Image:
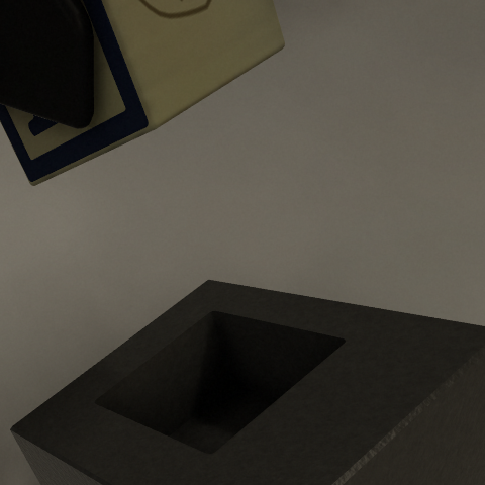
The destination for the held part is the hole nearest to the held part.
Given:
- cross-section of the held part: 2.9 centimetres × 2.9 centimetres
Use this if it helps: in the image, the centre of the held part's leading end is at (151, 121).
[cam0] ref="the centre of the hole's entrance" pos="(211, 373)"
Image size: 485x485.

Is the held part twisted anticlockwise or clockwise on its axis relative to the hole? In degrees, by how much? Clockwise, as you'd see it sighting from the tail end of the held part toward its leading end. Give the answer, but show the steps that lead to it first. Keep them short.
Across its leading end, its midline runs from (92, 150) to (226, 85)
Matched to the hole, that would run from (102, 144) to (214, 92)
So it's rolled about 9° anticlockwise
So: 9° anticlockwise
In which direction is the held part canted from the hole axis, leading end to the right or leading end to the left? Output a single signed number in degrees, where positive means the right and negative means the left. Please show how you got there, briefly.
Leading end at (151, 121)
10 mm back along its center line: (123, 47)
If it were straight, that would be at (129, 44)
The difference has a component of 7.1 px to the left
At about 7.53 px/mm, that's 7.1 / 7.53 = 0.9 mm
Its tail end leans asin(0.9 / 10) = 5° that way, so its leading end points to the right
So: 5
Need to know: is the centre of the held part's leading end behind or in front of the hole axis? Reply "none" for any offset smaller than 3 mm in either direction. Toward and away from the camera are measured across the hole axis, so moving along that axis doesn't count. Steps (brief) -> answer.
Leading end at (151, 121), hole at (211, 373)
Gap along the axis ≈ 37.8 mm
Pushed straight in, it lands at (214, 342)
Its miss has a component of 28.5 px away from the viewer
Scale that way ≈ 2.91 px/mm
Offset = 28.5 / 2.91 = 9.8 mm
So: Behind
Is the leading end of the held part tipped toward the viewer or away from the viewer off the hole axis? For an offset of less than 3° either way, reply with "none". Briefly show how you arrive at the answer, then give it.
Leading end at (151, 121)
10 mm back along its center line: (123, 47)
If it were straight, that would be at (129, 44)
The difference has a component of 1.9 px away from the viewer
At about 1.14 px/mm, that's 1.9 / 1.14 = 1.7 mm
Its tail end leans asin(1.7 / 10) = 10° that way, so its leading end points toward the viewer
So: Toward
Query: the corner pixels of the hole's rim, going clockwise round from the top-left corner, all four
(92, 402), (212, 310), (348, 339), (210, 455)
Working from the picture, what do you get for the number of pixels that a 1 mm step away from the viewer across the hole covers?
3.1
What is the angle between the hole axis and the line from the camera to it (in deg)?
59
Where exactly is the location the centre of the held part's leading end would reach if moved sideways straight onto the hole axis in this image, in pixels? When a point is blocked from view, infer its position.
(143, 143)
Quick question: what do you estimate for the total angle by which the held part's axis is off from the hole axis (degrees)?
11
